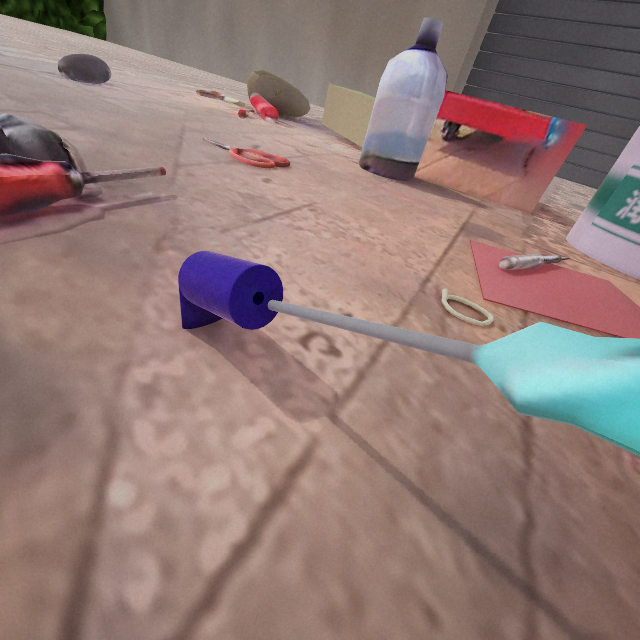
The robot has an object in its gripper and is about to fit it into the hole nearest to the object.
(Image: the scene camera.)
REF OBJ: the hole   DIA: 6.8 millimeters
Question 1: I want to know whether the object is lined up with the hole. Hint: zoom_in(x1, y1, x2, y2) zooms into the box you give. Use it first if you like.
zoom_in(240, 230, 340, 330)
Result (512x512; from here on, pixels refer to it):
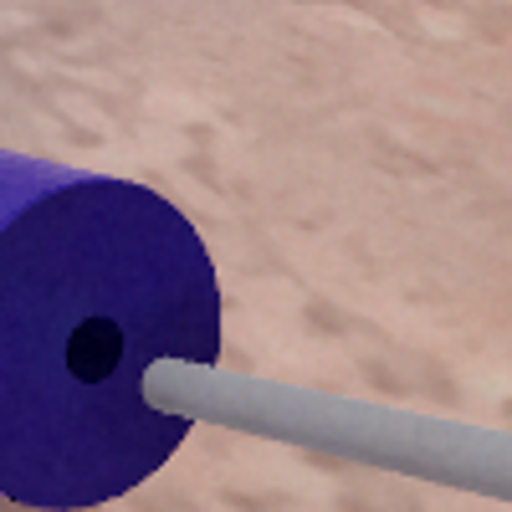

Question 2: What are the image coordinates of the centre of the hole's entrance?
[95, 349]

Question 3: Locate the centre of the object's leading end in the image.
[164, 383]

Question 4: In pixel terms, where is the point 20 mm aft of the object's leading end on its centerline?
[299, 416]

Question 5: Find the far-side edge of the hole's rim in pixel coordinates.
[120, 359]

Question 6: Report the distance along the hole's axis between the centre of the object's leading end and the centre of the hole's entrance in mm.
8.1 mm

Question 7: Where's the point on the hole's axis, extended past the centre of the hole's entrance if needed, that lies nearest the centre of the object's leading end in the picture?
[147, 369]

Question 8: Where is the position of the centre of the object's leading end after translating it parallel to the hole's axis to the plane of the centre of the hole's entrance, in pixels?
[111, 364]

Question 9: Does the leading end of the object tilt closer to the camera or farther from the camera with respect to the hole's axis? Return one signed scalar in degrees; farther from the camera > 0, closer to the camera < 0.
6

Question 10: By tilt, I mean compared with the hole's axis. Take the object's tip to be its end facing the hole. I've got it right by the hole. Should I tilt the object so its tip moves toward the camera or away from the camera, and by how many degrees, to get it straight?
Tip toward the camera, 6°

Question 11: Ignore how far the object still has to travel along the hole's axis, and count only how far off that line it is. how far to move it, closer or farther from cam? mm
closer, 2.6 mm

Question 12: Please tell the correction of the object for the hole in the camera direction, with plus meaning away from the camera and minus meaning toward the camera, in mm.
-2.6 mm

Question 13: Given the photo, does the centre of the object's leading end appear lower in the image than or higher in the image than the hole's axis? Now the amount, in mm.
0.7 mm lower

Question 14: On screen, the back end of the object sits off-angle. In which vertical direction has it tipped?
Up

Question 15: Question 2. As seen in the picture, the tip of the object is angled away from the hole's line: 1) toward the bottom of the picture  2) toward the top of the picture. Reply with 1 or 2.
1
